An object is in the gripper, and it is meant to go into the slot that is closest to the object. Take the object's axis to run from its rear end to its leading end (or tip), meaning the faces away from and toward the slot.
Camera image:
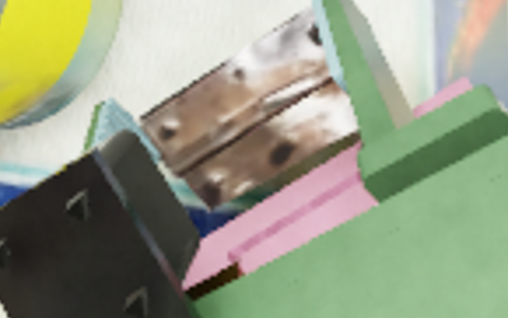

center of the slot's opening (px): [330, 193]
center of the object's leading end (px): [303, 159]
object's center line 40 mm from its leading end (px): [228, 56]
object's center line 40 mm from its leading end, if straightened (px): [226, 59]
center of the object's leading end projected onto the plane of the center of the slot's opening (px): [321, 182]

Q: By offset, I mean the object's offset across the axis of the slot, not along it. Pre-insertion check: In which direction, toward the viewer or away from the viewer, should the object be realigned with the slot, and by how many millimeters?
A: Toward the viewer, 7.7 mm

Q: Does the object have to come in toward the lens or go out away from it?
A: in

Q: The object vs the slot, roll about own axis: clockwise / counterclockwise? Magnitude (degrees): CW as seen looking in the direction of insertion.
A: clockwise, 4.4°

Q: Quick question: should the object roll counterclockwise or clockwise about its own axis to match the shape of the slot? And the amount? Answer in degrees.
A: counterclockwise, 4.4°

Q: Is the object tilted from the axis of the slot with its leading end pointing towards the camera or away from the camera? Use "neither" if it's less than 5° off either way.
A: neither
